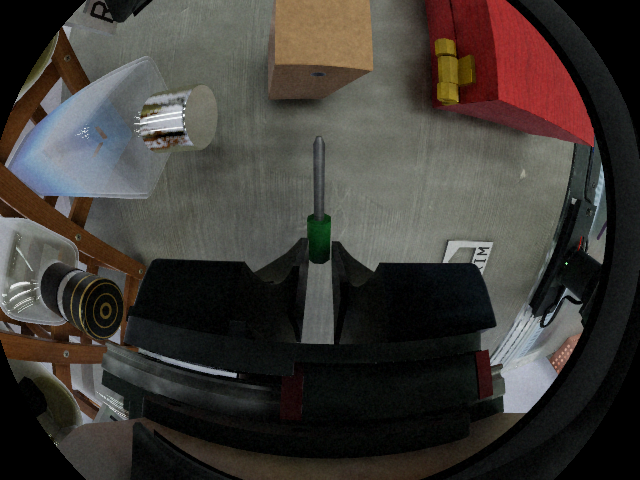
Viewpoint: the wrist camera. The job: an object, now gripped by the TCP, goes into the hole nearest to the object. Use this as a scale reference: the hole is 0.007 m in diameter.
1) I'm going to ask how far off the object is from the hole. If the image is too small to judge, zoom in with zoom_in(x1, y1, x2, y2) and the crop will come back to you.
zoom_in(240, 40, 400, 200)
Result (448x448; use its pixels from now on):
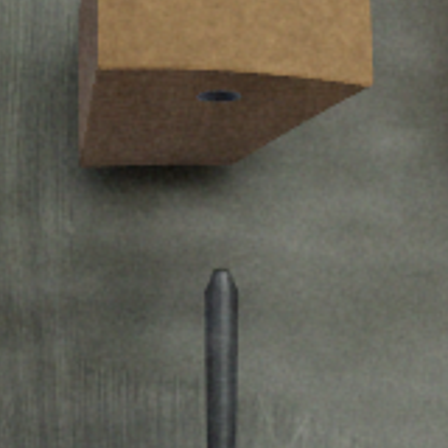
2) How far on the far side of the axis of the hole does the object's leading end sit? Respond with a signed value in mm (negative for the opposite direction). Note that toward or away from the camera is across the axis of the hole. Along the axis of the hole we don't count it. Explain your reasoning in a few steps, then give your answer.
Leading end at (221, 269), hole at (219, 96)
Gap along the axis ≈ 32.2 mm
Pushed straight in, it lands at (218, 97)
Its miss has a component of 0.5 px away from the camera
Scale that way ≈ 1.45 px/mm
Offset = 0.5 / 1.45 = 0.3 mm
Final answer: 0.3
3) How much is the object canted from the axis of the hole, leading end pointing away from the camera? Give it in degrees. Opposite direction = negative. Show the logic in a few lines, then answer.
If it were straight, the object would be seen about 89° from end-on
It's seen about 101° from end-on
Its tail end leans 101 - 89 = 12° away from the camera, so its leading end points towards the camera
Final answer: -12
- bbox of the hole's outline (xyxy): [198, 91, 239, 101]
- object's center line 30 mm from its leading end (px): (221, 420)
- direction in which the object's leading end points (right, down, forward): [0.00, -0.80, -0.60]
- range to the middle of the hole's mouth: 12.2 cm
